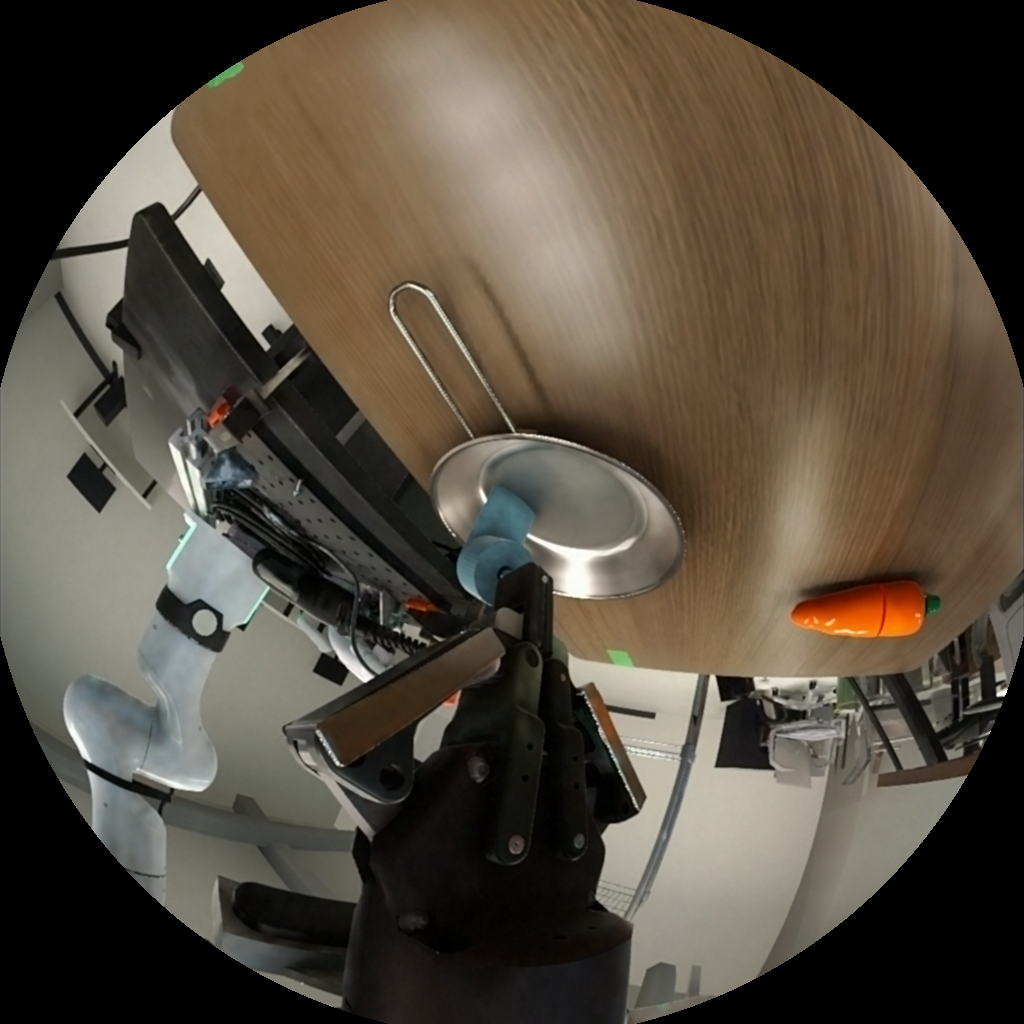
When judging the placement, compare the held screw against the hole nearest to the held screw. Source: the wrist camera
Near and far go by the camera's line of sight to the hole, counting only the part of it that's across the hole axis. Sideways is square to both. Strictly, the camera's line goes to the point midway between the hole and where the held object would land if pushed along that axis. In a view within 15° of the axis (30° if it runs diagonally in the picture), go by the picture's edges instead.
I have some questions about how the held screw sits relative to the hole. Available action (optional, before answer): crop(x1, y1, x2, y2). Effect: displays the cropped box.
crop(450, 540, 550, 640)
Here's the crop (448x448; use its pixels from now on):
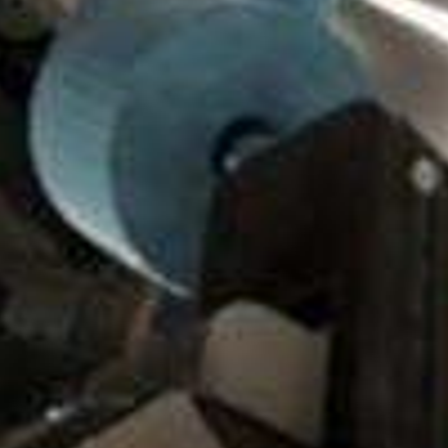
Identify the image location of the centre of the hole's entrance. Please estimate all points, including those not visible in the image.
[249, 156]
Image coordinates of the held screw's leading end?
[248, 163]
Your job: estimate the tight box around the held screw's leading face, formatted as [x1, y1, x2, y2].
[225, 136, 271, 190]
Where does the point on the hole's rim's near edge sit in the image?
[214, 140]
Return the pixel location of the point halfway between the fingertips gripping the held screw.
[321, 171]
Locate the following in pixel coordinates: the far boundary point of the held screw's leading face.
[270, 172]
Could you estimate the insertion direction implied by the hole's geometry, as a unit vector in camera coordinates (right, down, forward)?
[-0.45, -0.03, 0.89]
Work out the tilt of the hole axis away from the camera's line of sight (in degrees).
28 degrees
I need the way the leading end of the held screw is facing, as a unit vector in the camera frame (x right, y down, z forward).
[-0.56, 0.10, 0.83]
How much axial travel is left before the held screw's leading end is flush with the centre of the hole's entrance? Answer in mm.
3.9 mm
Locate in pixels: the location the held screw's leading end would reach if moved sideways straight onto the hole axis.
[266, 163]
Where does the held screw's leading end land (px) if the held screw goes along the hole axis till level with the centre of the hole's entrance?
[232, 156]
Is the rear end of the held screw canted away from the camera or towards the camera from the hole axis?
away
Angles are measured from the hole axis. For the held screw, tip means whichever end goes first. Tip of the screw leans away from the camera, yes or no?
No
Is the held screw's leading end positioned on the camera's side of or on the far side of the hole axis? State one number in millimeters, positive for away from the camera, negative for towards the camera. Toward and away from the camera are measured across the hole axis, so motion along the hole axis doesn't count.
-1.9
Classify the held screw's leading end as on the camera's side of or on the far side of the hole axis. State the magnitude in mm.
camera's side, 1.9 mm
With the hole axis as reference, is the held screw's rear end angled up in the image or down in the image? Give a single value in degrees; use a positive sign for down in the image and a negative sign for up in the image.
-10
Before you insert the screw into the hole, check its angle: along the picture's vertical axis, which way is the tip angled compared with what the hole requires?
Down
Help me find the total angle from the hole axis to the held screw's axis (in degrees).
11 degrees
